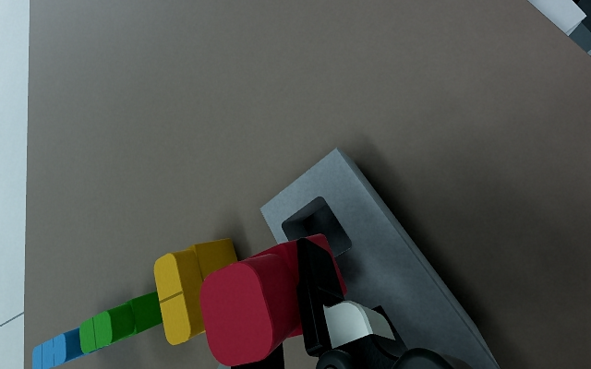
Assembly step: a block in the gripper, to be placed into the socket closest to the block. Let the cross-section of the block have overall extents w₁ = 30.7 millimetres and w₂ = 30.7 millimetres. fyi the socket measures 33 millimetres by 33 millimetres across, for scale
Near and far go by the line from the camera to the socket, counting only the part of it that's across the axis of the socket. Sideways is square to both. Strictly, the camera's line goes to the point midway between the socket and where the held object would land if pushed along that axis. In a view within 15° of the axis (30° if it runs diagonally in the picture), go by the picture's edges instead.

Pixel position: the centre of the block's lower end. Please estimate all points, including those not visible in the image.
(310, 271)

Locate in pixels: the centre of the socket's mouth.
(313, 234)

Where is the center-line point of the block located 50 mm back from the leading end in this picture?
(244, 307)

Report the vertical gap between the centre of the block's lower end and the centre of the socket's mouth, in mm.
10.7 mm

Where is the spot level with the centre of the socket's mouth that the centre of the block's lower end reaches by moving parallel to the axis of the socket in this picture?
(317, 266)

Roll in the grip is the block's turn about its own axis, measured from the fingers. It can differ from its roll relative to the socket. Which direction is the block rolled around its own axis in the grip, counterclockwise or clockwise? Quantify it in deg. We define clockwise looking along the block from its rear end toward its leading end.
clockwise, 8°

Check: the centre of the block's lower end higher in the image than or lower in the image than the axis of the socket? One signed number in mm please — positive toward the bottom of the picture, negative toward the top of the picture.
16.9

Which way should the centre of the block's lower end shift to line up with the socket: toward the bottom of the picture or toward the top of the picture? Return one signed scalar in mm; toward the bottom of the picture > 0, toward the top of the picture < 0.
-16.9

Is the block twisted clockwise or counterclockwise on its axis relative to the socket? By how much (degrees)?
clockwise, 9°

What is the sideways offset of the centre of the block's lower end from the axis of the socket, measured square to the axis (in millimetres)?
17.8 mm

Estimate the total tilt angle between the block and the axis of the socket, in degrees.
1°
